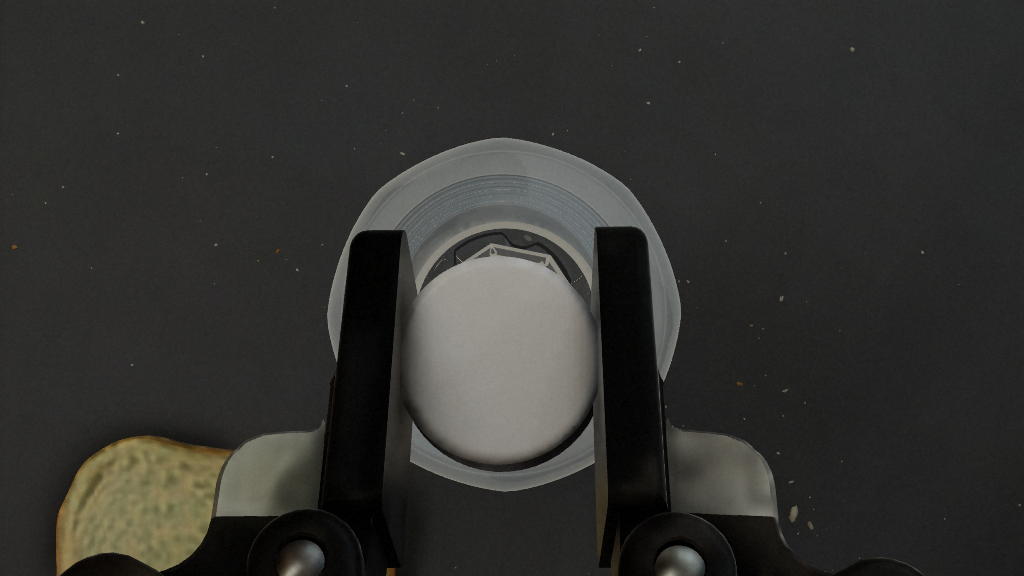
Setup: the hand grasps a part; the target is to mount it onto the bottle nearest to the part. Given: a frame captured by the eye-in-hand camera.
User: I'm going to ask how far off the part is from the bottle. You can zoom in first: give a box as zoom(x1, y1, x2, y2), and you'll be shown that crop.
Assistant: zoom(290, 116, 750, 576)
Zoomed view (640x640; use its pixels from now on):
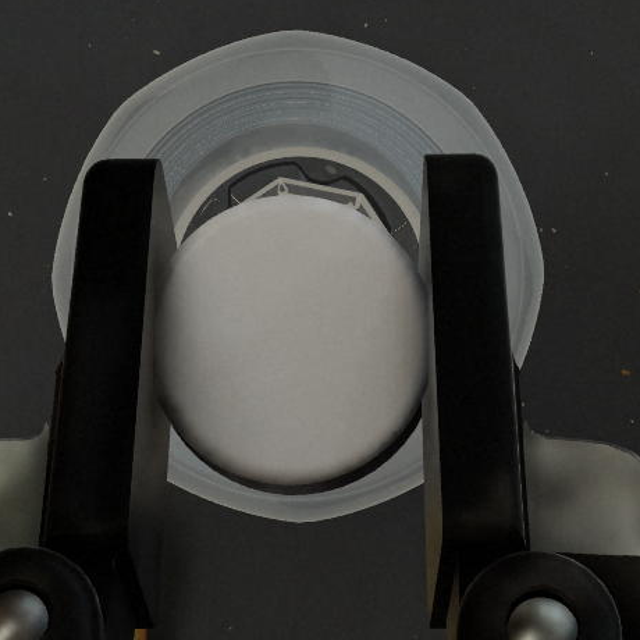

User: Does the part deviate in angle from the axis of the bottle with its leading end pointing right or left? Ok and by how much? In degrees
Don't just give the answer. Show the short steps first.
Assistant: Leading end at [295, 351]
10 mm back along its center line: [291, 342]
If it were straight, that would be at [295, 358]
The difference has a component of 3.5 px left
At about 11.01 px/mm, that's 3.5 / 11.01 = 0.3 mm
Its rear end leans asin(0.3 / 10) = 2° that way, so its leading end points right
Answer: Right, 2°

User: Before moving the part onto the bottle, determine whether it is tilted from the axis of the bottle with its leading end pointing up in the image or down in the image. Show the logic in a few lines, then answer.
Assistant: Leading end at [295, 351]
10 mm back along its center line: [291, 342]
If it were straight, that would be at [295, 358]
The difference has a component of 15.5 px up in the image
At about 11.02 px/mm, that's 15.5 / 11.02 = 1.4 mm
Its rear end leans asin(1.4 / 10) = 8° that way, so its leading end points down in the image
Answer: Down

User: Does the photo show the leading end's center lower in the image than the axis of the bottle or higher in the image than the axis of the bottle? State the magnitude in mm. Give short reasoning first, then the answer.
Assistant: Leading end at [295, 351], bottle at [301, 284]
Gap along the axis ≈ 3.0 mm
Pushed straight on, it lands at [294, 349]
Its miss has a component of 64.9 px down in the image
Scale that way ≈ 10.13 px/mm
Offset = 64.9 / 10.13 = 6.4 mm
Answer: Lower, 6.4 mm

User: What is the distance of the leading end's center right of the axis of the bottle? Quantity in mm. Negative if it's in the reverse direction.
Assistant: -0.6

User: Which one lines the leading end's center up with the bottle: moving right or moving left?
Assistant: Right
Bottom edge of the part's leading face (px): [294, 495]
